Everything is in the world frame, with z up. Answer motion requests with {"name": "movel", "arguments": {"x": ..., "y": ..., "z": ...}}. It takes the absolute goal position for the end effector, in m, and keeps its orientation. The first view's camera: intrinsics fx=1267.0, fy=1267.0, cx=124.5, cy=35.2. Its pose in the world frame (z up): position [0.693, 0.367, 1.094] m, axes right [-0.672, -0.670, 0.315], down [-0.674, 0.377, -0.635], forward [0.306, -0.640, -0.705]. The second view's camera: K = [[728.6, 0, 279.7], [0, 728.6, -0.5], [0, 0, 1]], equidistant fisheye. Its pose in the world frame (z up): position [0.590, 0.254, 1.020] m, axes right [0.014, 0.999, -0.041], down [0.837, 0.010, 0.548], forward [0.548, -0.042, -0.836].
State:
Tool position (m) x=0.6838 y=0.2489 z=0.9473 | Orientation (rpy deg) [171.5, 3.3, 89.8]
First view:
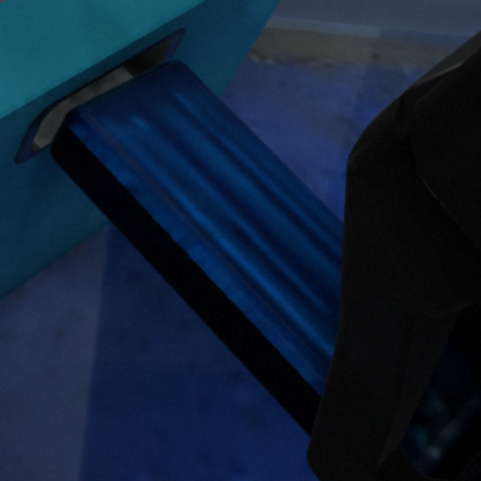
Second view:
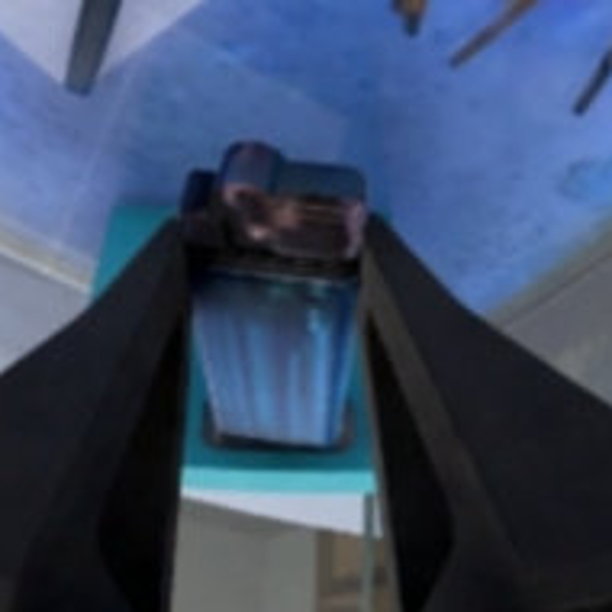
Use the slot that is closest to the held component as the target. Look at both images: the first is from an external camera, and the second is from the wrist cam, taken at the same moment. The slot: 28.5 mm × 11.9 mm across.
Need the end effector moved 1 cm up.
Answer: {"name": "movel", "arguments": {"x": 0.6838, "y": 0.2489, "z": 0.9573}}
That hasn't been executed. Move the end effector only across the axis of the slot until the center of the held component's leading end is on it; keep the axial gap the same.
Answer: {"name": "movel", "arguments": {"x": 0.6838, "y": 0.2491, "z": 0.9470}}
